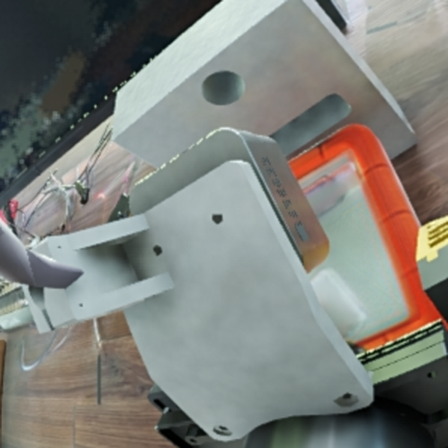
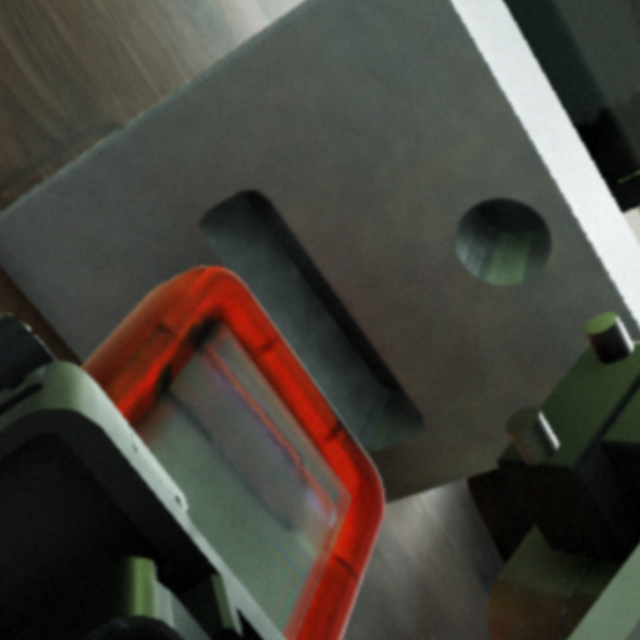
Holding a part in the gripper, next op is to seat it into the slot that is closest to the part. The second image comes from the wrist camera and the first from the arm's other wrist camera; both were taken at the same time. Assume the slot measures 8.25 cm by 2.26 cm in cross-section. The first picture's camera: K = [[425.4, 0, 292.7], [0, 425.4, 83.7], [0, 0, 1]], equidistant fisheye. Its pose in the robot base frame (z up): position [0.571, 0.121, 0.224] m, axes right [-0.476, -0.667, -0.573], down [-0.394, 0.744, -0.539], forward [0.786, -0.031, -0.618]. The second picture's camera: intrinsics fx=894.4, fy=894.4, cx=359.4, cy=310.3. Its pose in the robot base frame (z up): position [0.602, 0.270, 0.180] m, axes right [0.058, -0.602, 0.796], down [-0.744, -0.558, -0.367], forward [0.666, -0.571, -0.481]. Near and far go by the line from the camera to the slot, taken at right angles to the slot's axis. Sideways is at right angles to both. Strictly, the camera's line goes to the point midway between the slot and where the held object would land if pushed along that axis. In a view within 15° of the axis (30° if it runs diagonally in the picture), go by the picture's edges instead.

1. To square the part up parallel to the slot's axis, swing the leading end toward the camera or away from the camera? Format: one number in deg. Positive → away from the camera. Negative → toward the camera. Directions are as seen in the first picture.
0
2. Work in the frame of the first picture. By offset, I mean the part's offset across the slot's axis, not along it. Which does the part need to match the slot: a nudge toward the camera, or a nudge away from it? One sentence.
It needs a nudge toward the camera.
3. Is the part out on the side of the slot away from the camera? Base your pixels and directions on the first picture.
Yes
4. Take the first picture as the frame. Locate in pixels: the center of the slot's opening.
(287, 140)
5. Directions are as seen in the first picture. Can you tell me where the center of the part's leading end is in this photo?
(308, 159)
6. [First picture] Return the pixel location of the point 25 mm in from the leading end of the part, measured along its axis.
(319, 194)
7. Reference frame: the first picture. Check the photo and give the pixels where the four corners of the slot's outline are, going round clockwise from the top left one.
(222, 167), (335, 90), (354, 110), (246, 181)
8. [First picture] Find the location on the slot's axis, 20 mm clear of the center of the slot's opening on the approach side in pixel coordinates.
(295, 165)
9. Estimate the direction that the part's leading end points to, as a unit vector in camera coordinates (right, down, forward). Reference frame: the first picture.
[-0.22, -0.63, 0.75]
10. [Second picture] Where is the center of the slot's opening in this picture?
(315, 328)
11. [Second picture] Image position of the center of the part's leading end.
(284, 385)
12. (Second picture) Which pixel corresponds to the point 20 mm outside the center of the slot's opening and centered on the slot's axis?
(291, 371)
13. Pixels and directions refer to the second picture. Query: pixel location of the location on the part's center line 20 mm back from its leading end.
(257, 433)
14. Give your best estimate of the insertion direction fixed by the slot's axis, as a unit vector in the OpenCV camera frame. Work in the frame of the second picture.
[0.26, -0.51, 0.82]
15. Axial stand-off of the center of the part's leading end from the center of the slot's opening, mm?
14 mm
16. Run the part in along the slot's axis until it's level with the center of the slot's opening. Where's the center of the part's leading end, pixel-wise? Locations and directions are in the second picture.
(302, 354)
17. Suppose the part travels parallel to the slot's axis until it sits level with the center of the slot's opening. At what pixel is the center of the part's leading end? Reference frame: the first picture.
(302, 141)
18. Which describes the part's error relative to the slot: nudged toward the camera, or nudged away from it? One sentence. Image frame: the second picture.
It's nudged away from the camera.
